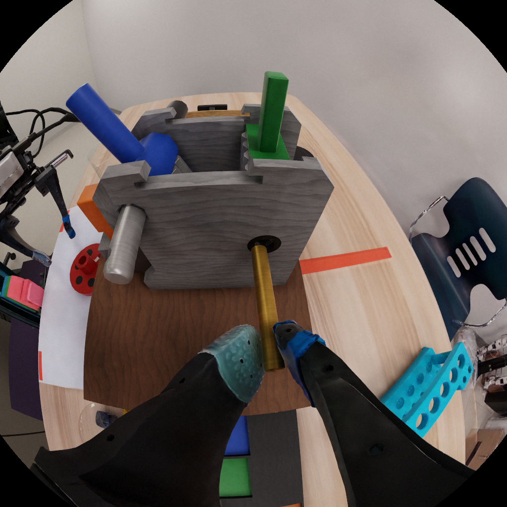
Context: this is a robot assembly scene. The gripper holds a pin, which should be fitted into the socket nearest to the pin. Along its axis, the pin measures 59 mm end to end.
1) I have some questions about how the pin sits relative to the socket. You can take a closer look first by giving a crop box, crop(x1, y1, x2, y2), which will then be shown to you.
crop(200, 230, 300, 330)
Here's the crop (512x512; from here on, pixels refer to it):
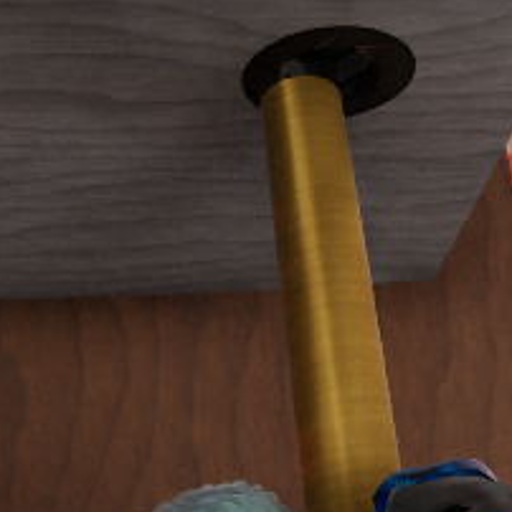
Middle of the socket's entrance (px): [329, 74]
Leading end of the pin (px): [299, 97]
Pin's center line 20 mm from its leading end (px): [324, 271]
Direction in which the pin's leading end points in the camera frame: [-0.09, -0.79, 0.61]
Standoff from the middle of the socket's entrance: 3 mm
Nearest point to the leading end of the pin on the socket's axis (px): [332, 103]
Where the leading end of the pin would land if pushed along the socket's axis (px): [297, 68]
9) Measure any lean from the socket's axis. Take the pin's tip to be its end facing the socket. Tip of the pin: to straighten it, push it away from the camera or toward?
Toward
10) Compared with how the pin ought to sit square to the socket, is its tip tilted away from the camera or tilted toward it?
Away from the camera
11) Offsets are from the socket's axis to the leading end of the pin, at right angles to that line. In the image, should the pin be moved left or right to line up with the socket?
Right
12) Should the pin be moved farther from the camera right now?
Yes
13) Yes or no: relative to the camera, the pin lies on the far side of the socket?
No
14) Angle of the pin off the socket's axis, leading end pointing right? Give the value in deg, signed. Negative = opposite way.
-2
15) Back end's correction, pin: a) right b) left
b
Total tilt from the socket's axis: 8 degrees
